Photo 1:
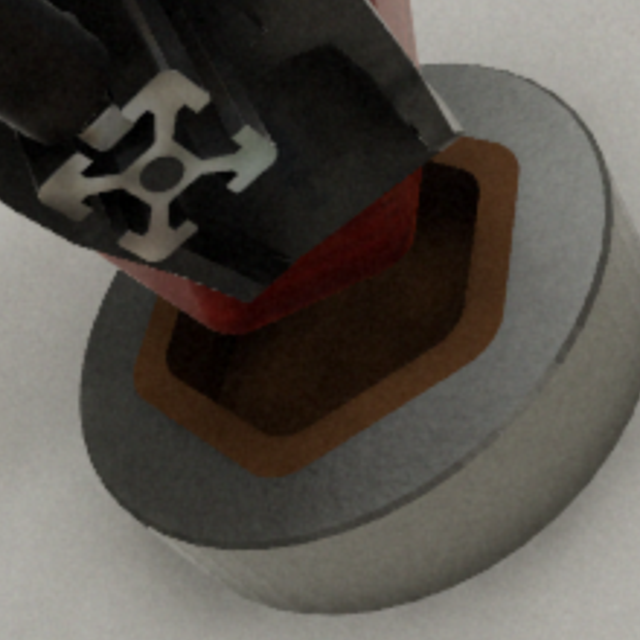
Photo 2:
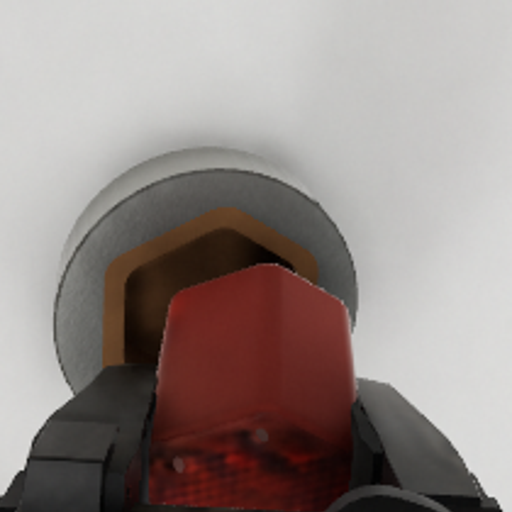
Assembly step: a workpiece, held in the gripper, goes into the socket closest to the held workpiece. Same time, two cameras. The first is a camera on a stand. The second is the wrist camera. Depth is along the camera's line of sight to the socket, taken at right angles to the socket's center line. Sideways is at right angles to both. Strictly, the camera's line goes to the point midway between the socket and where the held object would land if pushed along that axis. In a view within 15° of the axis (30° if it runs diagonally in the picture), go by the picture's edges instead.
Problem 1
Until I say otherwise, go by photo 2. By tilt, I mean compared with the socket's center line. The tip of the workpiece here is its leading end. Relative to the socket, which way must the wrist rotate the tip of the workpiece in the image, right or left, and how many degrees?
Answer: Left, 17 degrees
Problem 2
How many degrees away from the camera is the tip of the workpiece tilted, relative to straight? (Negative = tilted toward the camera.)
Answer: -10°
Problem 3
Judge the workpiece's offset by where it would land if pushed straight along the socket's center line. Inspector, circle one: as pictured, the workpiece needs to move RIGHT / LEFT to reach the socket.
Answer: Left
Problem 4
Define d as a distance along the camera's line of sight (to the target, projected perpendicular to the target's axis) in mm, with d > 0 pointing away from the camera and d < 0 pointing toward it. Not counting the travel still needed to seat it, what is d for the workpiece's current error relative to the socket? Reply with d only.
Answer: 3.2
